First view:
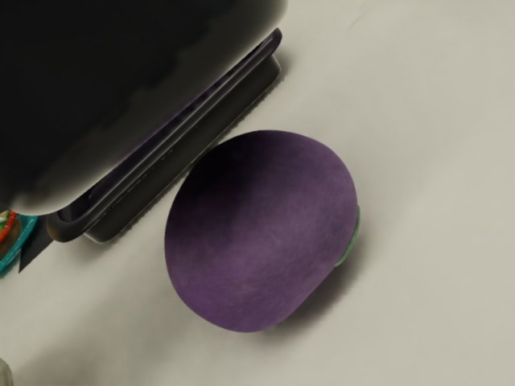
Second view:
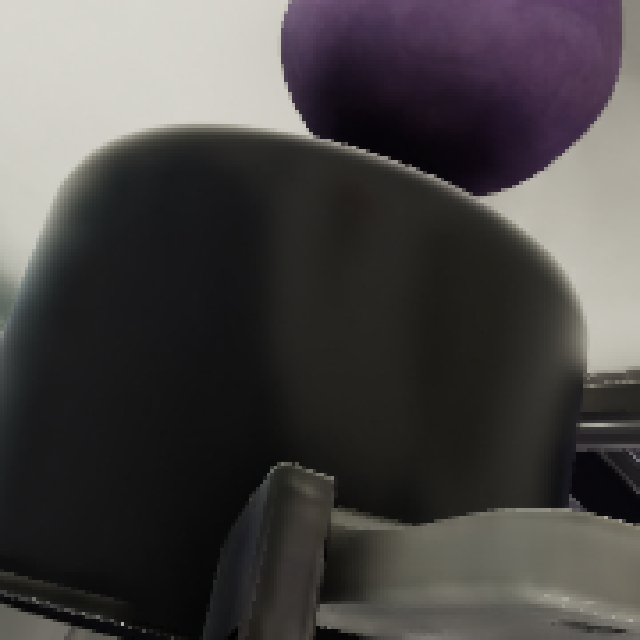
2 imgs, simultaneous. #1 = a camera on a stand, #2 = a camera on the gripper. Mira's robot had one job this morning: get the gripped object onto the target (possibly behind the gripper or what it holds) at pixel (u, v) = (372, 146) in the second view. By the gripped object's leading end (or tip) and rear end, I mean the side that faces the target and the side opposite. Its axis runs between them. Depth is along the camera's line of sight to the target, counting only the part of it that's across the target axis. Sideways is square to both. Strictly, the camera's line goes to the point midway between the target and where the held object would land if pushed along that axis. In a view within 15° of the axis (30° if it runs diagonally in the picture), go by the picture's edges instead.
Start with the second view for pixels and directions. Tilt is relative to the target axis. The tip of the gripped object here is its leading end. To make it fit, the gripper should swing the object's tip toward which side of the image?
Right
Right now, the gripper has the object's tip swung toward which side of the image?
Left
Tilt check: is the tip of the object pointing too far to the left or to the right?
left
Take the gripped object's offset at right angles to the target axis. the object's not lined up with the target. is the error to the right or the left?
to the right
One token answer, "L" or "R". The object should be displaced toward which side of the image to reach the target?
L
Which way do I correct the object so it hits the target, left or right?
left
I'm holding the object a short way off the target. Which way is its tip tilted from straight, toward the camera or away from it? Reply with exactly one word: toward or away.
toward
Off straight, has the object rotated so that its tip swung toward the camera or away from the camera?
Toward the camera
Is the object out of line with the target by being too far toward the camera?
No
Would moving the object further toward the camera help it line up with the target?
Yes
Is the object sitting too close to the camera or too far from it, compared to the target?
Too far
